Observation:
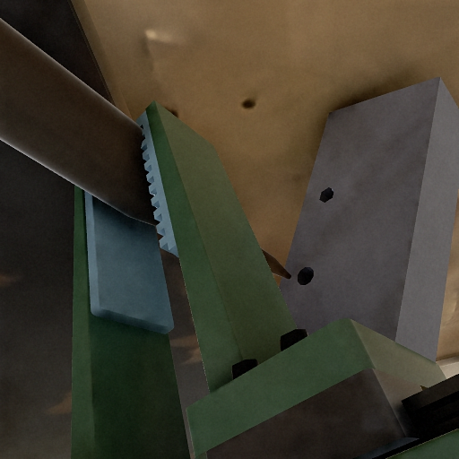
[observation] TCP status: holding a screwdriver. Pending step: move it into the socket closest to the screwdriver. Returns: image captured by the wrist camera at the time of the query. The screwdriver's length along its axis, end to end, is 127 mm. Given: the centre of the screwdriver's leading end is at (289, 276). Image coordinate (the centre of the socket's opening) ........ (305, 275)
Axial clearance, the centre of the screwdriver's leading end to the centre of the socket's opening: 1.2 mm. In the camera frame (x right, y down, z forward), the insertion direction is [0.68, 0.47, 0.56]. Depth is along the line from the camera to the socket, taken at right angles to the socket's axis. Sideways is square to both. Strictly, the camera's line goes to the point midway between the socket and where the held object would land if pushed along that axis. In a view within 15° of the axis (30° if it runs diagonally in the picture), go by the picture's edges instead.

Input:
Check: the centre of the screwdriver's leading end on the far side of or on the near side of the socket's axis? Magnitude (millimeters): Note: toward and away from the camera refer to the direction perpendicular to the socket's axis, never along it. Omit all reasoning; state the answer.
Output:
5 mm to the far side
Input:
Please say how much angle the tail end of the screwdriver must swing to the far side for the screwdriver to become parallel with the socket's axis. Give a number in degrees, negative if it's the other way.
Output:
+1
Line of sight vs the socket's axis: 44 degrees
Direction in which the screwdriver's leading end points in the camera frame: [0.67, 0.47, 0.57]
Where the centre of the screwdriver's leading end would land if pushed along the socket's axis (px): (291, 278)
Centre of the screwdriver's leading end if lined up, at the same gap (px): (303, 274)
